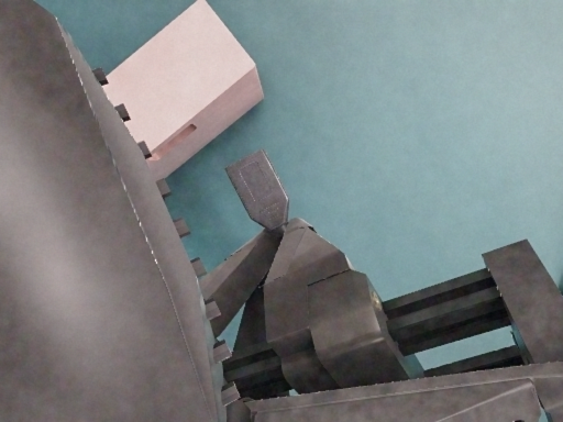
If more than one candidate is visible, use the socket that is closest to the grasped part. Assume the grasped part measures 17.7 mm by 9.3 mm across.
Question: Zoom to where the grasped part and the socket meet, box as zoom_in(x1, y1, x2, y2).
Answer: zoom_in(110, 30, 370, 290)
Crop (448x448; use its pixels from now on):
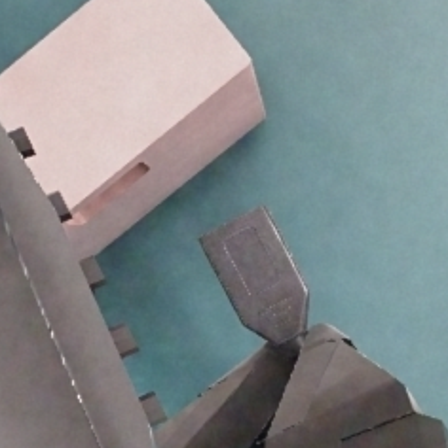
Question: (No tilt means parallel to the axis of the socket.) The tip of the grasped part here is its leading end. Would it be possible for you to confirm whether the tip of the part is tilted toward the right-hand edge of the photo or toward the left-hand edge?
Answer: It is tilted toward the right-hand edge.
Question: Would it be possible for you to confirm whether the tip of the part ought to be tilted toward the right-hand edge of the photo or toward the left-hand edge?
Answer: It ought to be tilted toward the left-hand edge.
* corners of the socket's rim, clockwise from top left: [64, 223], [140, 160], [152, 168], [81, 226]
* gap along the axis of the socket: 22 mm
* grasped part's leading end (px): [231, 220]
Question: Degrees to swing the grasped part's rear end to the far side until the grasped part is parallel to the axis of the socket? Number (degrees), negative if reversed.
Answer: -1
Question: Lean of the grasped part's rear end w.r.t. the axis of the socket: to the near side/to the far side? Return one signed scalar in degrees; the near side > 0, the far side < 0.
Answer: -1
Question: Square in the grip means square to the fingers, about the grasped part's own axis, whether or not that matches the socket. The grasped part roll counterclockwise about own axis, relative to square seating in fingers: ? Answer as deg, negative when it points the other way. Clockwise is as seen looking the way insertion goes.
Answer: -15
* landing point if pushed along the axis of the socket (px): [170, 144]
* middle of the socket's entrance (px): [109, 194]
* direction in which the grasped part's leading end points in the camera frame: [-0.46, -0.89, -0.04]
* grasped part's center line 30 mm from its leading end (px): [290, 335]
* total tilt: 12°
